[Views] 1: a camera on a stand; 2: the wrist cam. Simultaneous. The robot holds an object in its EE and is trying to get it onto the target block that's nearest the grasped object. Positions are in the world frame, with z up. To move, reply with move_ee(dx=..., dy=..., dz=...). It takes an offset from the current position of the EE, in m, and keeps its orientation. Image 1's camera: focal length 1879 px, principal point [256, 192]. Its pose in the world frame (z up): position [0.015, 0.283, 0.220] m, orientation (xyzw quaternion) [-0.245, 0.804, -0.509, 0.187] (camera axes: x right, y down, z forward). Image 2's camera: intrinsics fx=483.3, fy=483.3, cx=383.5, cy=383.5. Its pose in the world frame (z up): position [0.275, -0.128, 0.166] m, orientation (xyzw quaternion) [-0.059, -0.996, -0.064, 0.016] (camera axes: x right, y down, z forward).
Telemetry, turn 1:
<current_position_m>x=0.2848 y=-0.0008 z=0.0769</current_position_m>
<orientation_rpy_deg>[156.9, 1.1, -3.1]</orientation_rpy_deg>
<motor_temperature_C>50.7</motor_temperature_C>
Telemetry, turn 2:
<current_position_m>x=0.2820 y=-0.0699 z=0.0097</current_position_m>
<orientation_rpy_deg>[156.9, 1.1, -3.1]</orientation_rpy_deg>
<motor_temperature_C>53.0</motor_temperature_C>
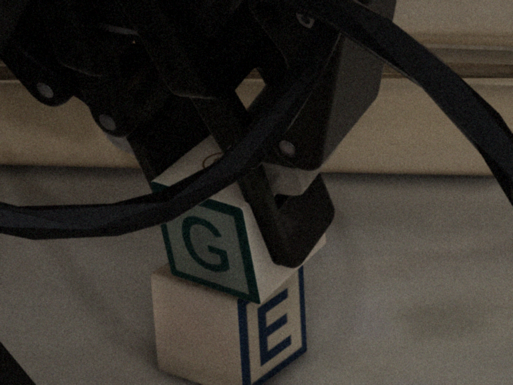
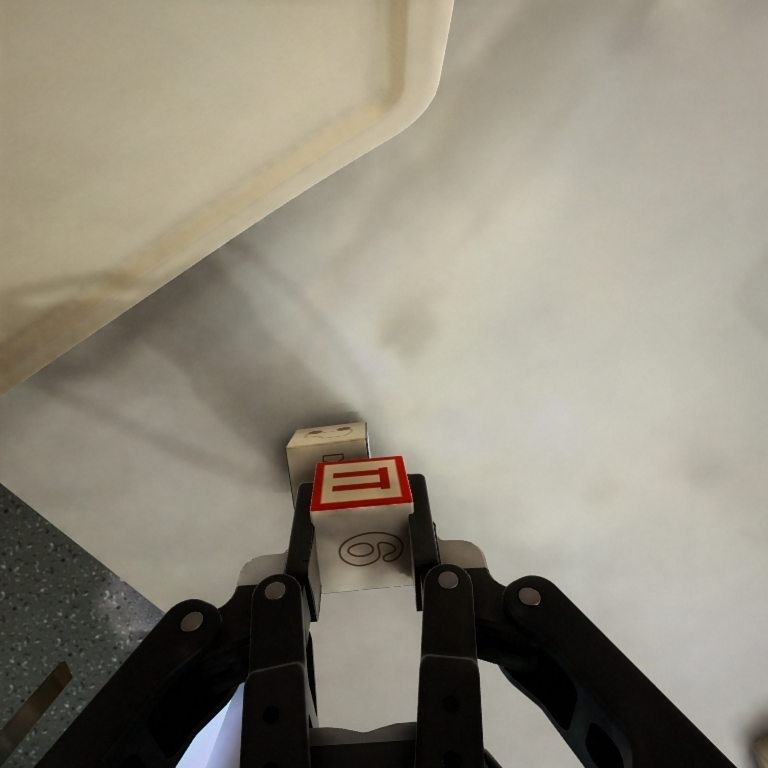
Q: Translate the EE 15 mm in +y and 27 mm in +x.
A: move_ee(dx=0.0270, dy=0.0150, dz=0.0000)
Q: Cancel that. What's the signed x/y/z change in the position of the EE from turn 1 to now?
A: x=-0.0028 y=-0.0691 z=-0.0672
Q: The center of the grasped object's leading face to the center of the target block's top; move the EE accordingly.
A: move_ee(dx=0.0112, dy=-0.0045, dz=-0.0060)
